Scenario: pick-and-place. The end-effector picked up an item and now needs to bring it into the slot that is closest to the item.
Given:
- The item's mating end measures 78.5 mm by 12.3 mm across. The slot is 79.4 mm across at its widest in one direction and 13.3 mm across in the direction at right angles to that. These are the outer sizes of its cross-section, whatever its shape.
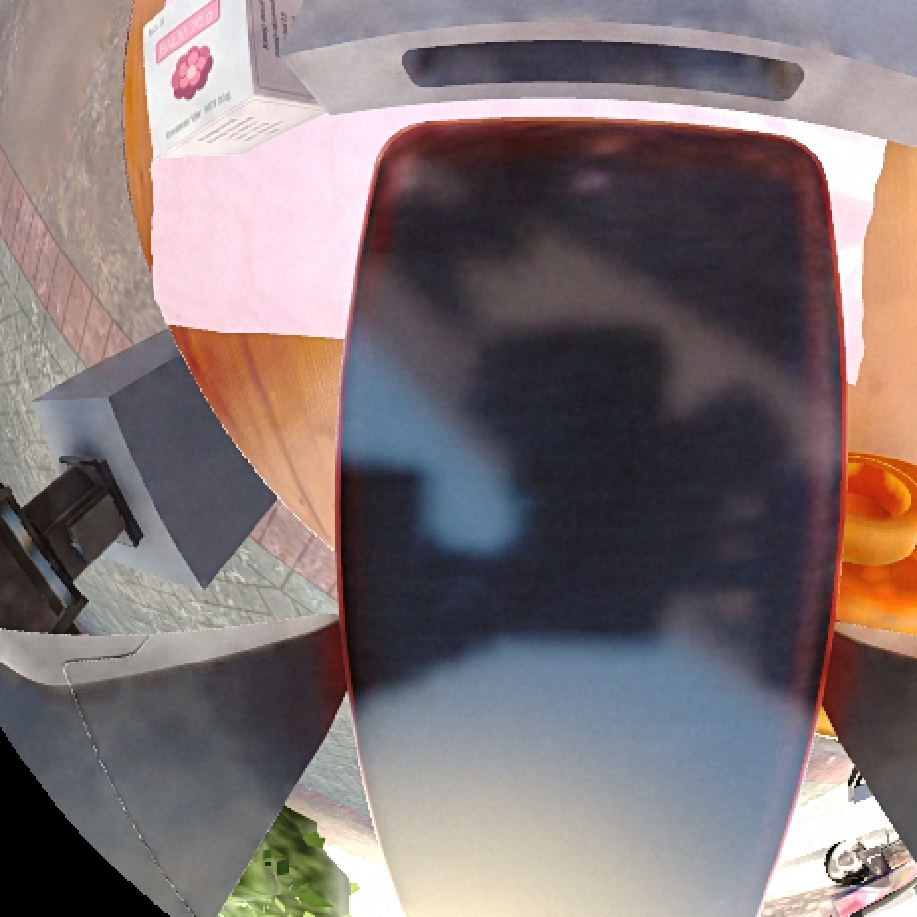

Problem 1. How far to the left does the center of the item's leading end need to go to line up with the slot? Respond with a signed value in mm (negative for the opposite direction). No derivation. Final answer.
1

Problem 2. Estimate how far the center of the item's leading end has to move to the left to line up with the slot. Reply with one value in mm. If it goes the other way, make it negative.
1

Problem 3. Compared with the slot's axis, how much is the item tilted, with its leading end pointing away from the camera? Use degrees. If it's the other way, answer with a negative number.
3

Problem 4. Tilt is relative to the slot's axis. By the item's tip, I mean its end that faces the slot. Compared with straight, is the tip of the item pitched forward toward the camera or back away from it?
The tip is pitched back away from the camera.

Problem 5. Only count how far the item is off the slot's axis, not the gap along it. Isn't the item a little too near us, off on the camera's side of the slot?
Yes

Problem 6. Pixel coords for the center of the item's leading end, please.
[604, 128]

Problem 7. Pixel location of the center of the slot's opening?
[603, 62]

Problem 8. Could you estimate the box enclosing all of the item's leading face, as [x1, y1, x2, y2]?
[406, 109, 800, 158]

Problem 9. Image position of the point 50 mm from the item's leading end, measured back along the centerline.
[593, 422]

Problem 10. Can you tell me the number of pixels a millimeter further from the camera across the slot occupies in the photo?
3.2

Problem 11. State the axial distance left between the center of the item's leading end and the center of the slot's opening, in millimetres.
17 mm

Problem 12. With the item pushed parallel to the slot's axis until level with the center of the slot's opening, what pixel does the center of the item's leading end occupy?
[607, 59]
